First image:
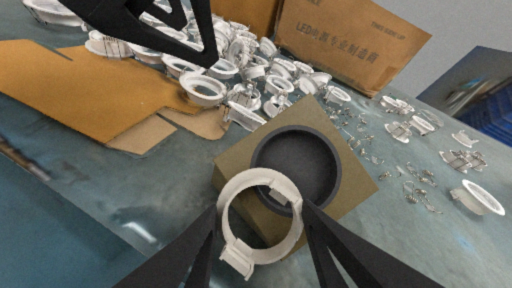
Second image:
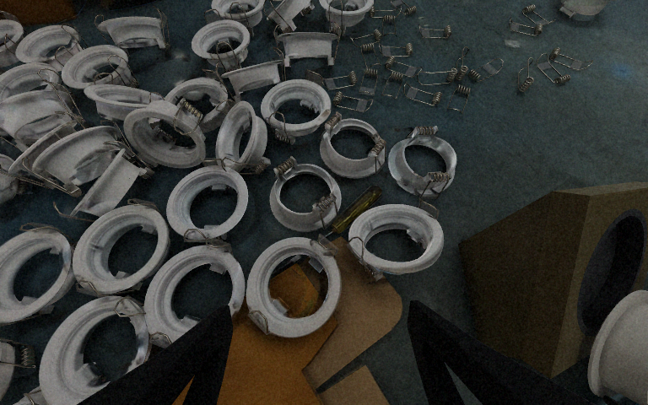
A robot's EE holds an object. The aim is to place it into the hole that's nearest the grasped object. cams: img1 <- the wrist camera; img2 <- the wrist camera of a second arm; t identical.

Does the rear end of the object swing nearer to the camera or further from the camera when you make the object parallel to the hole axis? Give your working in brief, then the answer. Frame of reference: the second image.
If it were straight, the object would be seen about 79° from end-on
It's seen about 74° from end-on
Its rear end leans 79 - 74 = 5° nearer to the camera, so its leading end points further from the camera
Final answer: further

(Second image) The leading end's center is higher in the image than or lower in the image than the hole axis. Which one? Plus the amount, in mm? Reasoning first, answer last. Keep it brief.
Leading end at (621, 343), hole at (614, 274)
Gap along the axis ≈ 6.6 mm
Pushed straight in, it lands at (604, 335)
Its miss has a component of 60.1 px toward the bottom of the picture
Scale that way ≈ 1.85 px/mm
Offset = 60.1 / 1.85 = 32.5 mm
Final answer: lower, 32.5 mm

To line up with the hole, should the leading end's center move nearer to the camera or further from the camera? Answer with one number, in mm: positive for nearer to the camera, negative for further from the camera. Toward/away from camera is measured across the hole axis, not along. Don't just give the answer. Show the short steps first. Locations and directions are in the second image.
The second image: leading end at (621, 343), hole at (614, 274)
The first image: leading end at (260, 212), hole at (296, 170)
Let g be the gap along the axis, d the offset away from the second image's camera, and s the offset downward in the second image
s ≈ 32.5 mm
In the second image it looks 11.1 mm out along the axis: 0.97 g + 0.25 d - 0.02 s = 11.1
In the first image it looks 36.7 mm across the axis (down is positive): 0.82 d + 0.58 s = 36.7
Solving: g = 6.5 mm, d = 21.8 mm
Final answer: 21.8
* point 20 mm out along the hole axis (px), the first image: (305, 174)
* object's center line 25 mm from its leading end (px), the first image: (261, 226)
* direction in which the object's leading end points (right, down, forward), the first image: [0.00, 0.13, 0.99]
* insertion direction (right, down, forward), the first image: [-0.02, 0.05, 1.00]
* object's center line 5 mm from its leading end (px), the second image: (634, 349)
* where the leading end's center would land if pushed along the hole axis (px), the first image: (259, 209)
